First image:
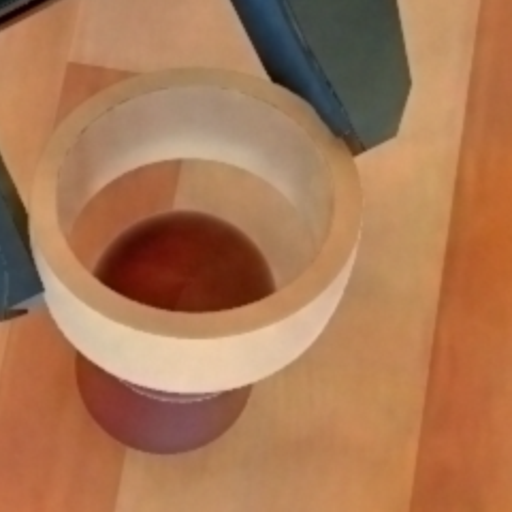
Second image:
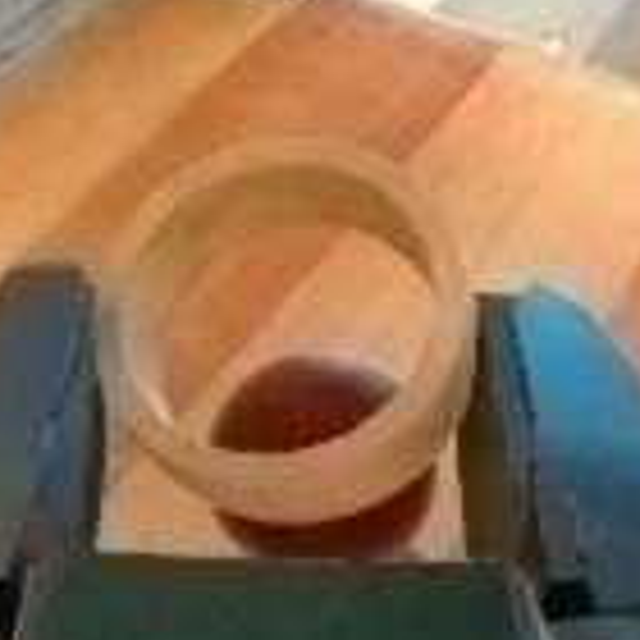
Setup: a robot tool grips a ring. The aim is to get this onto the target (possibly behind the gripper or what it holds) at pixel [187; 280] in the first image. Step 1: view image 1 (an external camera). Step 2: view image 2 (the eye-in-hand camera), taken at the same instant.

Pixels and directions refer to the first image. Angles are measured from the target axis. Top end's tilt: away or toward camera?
away
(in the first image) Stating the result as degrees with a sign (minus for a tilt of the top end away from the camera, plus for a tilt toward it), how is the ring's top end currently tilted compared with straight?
-15°
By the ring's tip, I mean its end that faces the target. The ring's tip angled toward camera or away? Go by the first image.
toward
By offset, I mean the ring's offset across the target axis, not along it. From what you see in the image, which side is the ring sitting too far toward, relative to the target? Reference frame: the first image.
The left
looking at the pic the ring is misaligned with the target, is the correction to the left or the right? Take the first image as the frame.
to the right
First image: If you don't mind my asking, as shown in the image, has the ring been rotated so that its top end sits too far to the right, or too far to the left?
Its top end sits 5° too far to the left.
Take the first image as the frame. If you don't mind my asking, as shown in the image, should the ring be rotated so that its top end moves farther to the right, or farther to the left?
Its top end should move 5° farther to the right.
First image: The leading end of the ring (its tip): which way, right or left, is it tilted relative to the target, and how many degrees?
Right, 5°
